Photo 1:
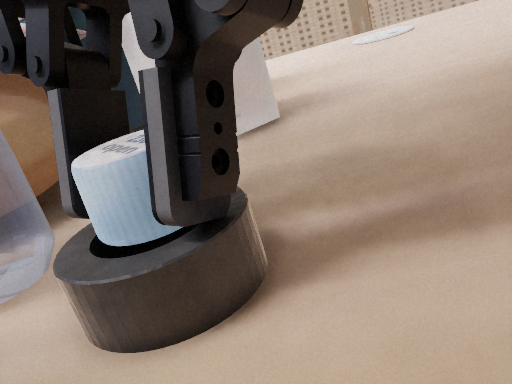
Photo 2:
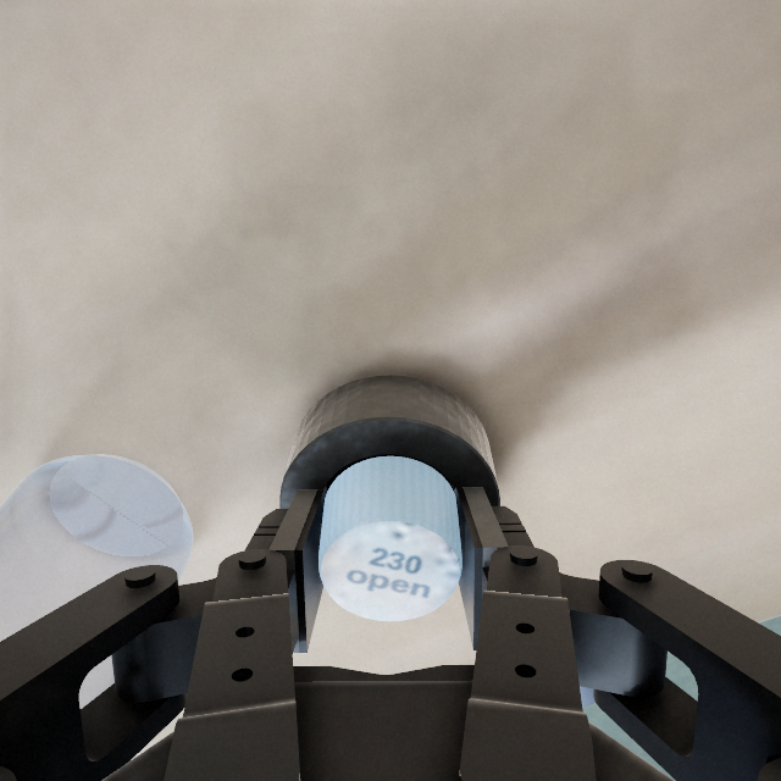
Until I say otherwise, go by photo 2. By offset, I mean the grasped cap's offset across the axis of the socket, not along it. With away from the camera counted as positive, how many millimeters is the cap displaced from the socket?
-2 mm
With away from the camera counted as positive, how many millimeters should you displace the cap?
2 mm
